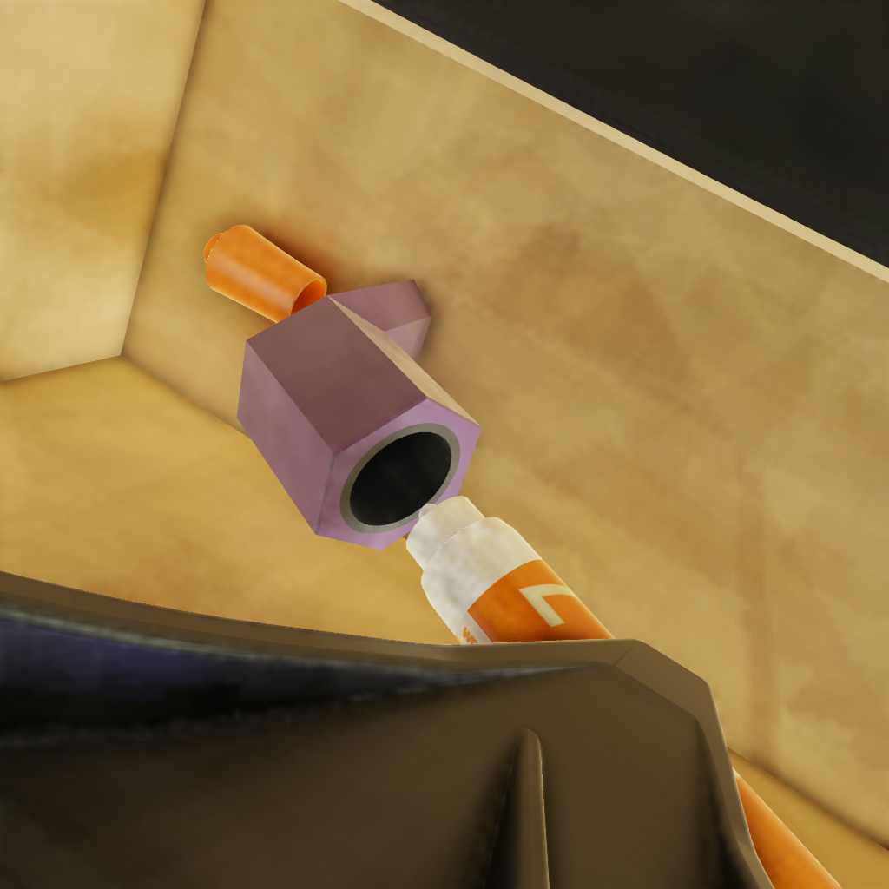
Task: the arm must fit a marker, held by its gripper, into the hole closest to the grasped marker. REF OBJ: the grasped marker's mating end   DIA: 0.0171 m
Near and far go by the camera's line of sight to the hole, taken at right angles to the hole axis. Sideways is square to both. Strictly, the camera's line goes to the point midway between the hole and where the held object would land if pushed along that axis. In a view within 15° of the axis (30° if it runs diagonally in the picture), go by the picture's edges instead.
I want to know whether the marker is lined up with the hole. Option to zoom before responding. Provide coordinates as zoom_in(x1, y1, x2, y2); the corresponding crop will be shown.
zoom_in(260, 340, 640, 720)
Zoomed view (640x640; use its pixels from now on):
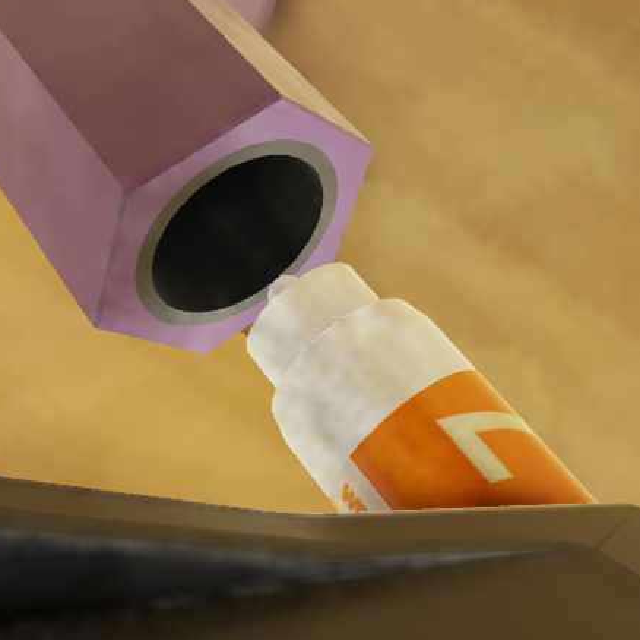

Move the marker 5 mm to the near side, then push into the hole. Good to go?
Not yet. That move goes the wrong way. Swing the marker's rear end 7.4° to the near side, pivoting on its leading end. Move the marker 5 mm to the far side. Then push it straight in.
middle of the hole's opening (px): [240, 236]
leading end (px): [276, 281]
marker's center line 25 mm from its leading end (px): [445, 483]
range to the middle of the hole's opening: 12.3 cm
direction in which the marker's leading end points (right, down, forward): [-0.59, -0.65, 0.48]
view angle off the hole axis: 53.8°
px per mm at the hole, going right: 9.6
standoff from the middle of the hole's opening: 10 mm
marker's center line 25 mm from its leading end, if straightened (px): [437, 474]
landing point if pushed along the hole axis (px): [221, 216]
